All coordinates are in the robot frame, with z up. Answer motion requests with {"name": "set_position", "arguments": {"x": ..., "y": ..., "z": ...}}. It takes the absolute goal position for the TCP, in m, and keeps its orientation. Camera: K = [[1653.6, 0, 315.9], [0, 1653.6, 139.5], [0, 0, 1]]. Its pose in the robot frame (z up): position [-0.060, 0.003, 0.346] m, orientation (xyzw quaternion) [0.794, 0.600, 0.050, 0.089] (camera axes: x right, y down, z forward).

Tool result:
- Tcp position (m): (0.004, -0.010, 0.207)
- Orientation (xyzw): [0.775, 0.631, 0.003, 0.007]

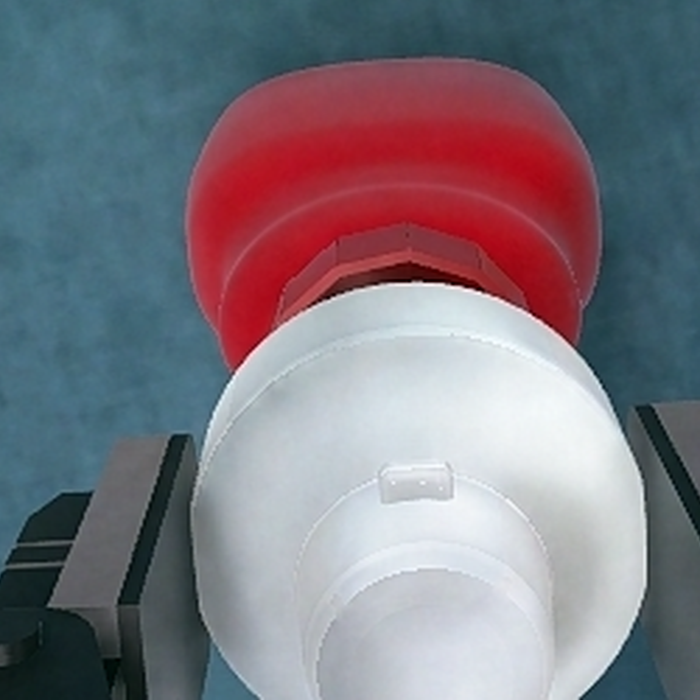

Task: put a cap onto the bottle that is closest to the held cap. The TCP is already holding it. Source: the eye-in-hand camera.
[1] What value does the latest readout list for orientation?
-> [0.775, 0.631, 0.003, 0.007]
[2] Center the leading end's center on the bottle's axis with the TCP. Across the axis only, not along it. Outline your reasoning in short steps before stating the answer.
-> Now at (0.004, -0.010, 0.207)
Move by (0.006, -0.001, 0.000)
x: 0.004 + 0.006 = 0.010
y: -0.010 - 0.001 = -0.011
z: 0.207 + 0.000 = 0.207
So: {"name": "set_position", "arguments": {"x": 0.010, "y": -0.011, "z": 0.207}}
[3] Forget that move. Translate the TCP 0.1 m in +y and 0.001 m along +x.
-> {"name": "set_position", "arguments": {"x": 0.005, "y": 0.090, "z": 0.207}}
